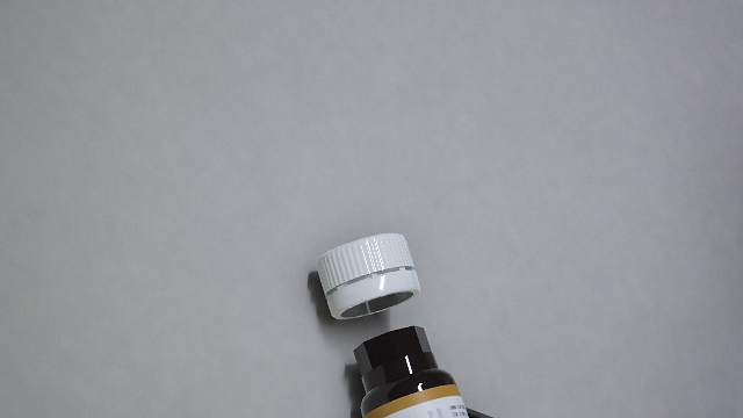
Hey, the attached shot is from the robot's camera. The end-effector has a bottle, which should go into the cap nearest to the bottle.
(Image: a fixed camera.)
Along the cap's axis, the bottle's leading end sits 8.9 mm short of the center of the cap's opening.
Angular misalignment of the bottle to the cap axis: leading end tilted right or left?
left
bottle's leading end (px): (388, 339)
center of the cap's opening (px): (376, 304)
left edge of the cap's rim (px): (340, 316)
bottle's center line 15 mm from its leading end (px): (408, 396)
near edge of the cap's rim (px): (374, 298)
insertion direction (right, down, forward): [-0.29, -0.93, 0.20]
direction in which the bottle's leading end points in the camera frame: [-0.32, -0.92, 0.23]
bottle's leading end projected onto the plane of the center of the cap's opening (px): (377, 304)
